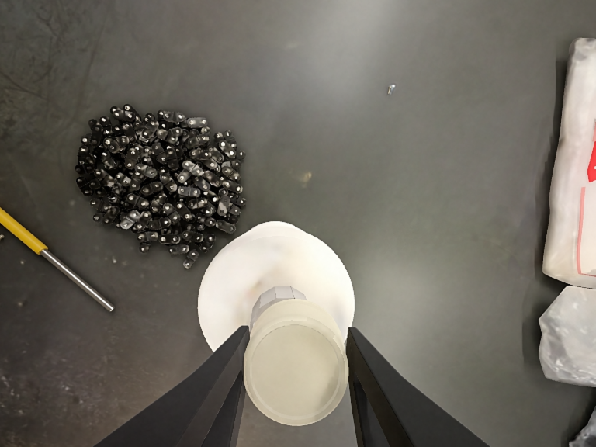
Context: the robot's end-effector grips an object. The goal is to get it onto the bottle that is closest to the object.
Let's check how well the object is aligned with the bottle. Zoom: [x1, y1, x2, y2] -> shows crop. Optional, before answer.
[210, 250, 350, 390]
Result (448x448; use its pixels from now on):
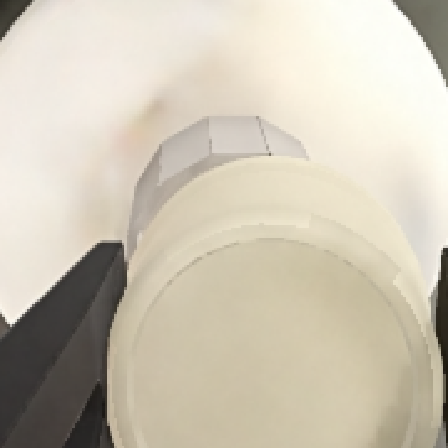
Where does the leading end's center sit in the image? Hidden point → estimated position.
x=276, y=303
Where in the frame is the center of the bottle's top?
x=237, y=261
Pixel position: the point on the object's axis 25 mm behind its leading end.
x=271, y=387
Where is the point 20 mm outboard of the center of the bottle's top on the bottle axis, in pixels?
x=247, y=332
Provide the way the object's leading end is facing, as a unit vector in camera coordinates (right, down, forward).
[0.01, 0.09, 1.00]
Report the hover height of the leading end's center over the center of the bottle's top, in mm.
8 mm
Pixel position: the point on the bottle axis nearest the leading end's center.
x=241, y=287
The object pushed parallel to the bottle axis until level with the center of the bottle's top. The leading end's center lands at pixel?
x=270, y=276
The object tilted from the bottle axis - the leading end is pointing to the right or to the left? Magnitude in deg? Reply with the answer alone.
Right, 6°
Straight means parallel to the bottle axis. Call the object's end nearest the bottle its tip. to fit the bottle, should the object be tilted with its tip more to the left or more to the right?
left
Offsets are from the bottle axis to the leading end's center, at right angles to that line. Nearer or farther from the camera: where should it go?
nearer
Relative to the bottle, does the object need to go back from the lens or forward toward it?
Forward toward the lens, 3 mm.
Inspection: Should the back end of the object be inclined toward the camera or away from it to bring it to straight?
The back end should be inclined 8° away from the camera.
